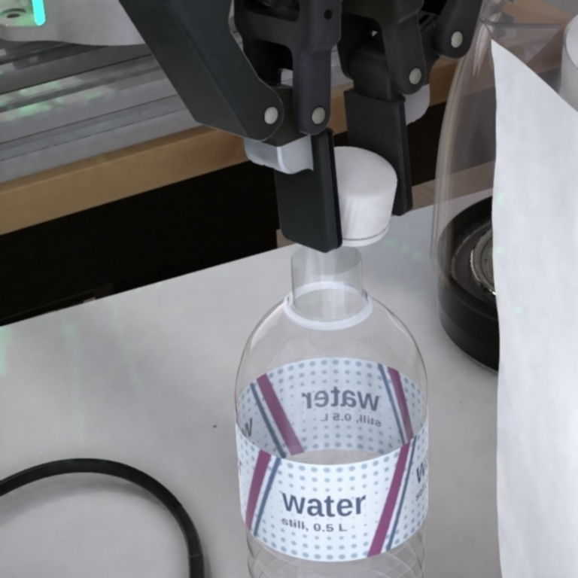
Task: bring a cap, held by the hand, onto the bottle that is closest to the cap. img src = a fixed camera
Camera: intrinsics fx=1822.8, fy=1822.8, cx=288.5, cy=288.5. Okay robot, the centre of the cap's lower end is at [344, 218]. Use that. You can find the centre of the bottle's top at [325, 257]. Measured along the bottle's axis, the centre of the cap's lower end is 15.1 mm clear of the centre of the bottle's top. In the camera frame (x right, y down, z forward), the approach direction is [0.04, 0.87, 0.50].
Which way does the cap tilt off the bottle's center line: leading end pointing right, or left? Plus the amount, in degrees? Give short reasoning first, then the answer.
Leading end at [344, 218]
10 mm back along its center line: [349, 192]
If it were straight, that would be at [343, 189]
The difference has a component of 5.6 px right
At about 3.29 px/mm, that's 5.6 / 3.29 = 1.7 mm
Its top leans asin(1.7 / 10) = 10° that way, so its leading end points left
Answer: left, 10°
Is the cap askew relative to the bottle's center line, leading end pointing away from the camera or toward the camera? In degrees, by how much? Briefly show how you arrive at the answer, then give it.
If it were straight, the cap would be seen about 62° from end-on
It's seen about 53° from end-on
Its top leans 62 - 53 = 9° toward the camera, so its leading end points away from the camera
Answer: away, 9°
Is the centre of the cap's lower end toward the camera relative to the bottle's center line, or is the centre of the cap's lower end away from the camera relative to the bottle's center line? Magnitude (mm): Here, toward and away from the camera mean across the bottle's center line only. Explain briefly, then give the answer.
Leading end at [344, 218], bottle at [325, 257]
Gap along the axis ≈ 15.1 mm
Pushed straight on, it lands at [345, 261]
Its miss has a component of 4.5 px toward the camera
Scale that way ≈ 1.56 px/mm
Offset = 4.5 / 1.56 = 2.9 mm
Answer: toward, 2.9 mm
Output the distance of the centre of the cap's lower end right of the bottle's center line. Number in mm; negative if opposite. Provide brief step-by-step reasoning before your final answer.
Leading end at [344, 218], bottle at [325, 257]
Gap along the axis ≈ 15.1 mm
Pushed straight on, it lands at [345, 261]
Its miss has a component of 19.5 px right
Scale that way ≈ 3.21 px/mm
Offset = 19.5 / 3.21 = 6.1 mm
Answer: +6.1
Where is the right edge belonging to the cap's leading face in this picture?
[388, 223]
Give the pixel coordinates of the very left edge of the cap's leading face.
[300, 213]
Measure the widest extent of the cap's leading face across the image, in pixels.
89 px
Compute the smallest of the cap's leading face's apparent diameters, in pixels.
53 px
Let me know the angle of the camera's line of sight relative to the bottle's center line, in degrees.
61°
